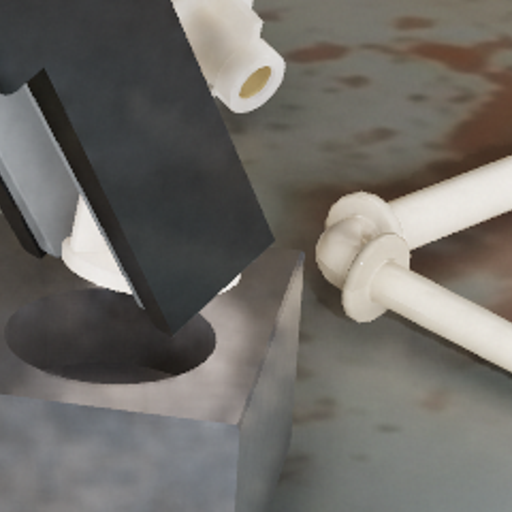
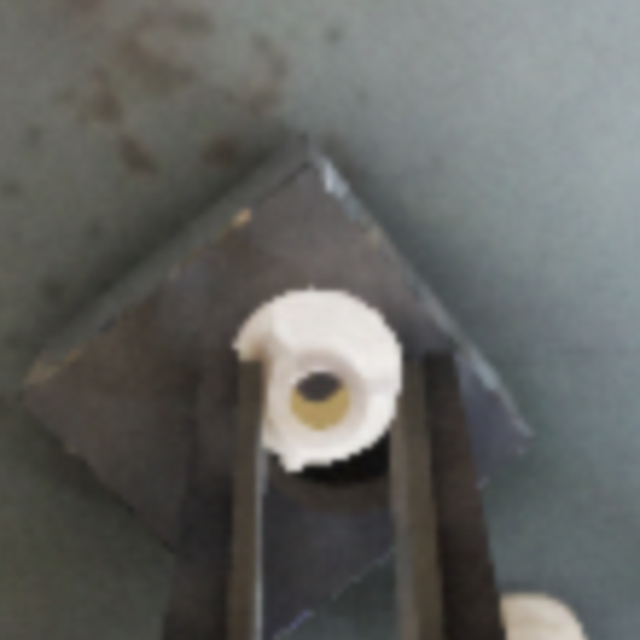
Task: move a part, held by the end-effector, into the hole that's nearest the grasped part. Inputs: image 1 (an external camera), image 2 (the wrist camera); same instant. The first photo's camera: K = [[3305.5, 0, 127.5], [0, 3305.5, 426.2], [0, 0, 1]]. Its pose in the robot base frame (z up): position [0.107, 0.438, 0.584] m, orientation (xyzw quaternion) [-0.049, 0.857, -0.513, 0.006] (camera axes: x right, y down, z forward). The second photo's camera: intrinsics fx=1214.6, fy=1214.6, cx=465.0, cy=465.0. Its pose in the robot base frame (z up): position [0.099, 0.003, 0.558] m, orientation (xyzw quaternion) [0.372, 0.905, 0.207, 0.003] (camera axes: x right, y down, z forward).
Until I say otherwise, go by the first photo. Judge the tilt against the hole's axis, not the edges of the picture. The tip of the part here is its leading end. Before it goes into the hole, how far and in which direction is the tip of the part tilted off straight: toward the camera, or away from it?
5° toward the camera
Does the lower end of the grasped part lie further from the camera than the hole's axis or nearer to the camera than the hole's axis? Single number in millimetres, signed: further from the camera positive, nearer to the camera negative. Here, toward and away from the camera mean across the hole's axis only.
10
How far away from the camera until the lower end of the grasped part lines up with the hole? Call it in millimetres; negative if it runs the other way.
-10
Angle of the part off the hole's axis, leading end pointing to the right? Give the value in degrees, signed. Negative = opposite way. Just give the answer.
-5
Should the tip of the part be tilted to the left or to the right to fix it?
The tip should be tilted to the right.
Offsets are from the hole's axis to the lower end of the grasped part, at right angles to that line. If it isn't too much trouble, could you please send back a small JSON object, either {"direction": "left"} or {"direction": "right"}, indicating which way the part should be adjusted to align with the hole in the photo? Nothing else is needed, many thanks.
{"direction": "left"}
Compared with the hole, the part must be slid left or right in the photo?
Left
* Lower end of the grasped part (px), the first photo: (150,266)
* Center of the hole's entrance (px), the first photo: (110,335)
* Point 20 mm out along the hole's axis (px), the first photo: (116,195)
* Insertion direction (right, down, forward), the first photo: [-0.04, 0.88, 0.47]
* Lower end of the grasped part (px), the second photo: (316,375)
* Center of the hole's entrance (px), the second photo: (346,429)
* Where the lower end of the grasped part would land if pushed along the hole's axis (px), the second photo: (315,363)
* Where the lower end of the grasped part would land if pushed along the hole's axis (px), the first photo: (148,302)
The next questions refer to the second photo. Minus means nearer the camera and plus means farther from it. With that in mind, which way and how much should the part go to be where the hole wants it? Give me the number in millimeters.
+11 mm
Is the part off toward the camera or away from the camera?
toward the camera
